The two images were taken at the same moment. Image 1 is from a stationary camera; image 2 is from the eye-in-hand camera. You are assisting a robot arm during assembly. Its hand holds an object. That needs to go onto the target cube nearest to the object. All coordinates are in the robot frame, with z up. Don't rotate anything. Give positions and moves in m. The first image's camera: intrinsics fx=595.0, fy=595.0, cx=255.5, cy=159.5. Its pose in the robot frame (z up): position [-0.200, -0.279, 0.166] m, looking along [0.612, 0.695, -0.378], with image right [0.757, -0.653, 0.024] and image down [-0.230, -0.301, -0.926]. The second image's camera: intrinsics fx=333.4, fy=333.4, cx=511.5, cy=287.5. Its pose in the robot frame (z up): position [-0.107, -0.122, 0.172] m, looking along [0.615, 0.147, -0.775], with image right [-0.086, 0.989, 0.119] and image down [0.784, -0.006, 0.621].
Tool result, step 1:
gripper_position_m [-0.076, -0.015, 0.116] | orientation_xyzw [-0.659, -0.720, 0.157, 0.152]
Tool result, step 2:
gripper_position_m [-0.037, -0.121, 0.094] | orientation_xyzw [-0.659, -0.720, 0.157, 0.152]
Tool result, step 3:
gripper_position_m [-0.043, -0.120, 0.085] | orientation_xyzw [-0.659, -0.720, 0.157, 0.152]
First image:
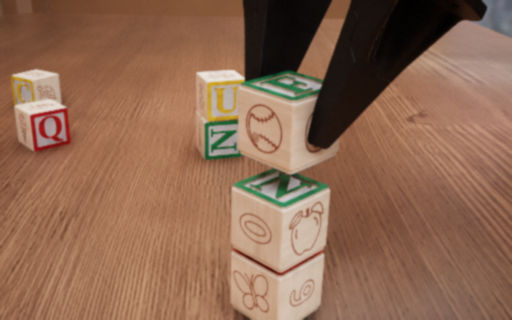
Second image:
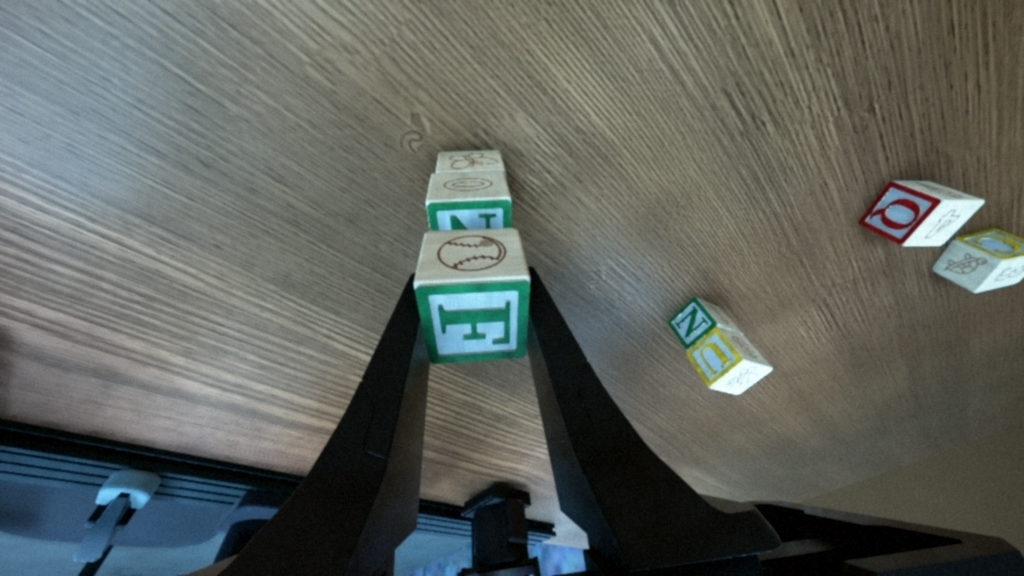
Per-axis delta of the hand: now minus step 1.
[0.033, -0.105, -0.031]

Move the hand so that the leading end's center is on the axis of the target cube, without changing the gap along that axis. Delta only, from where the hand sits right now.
[-0.004, -0.001, 0.000]
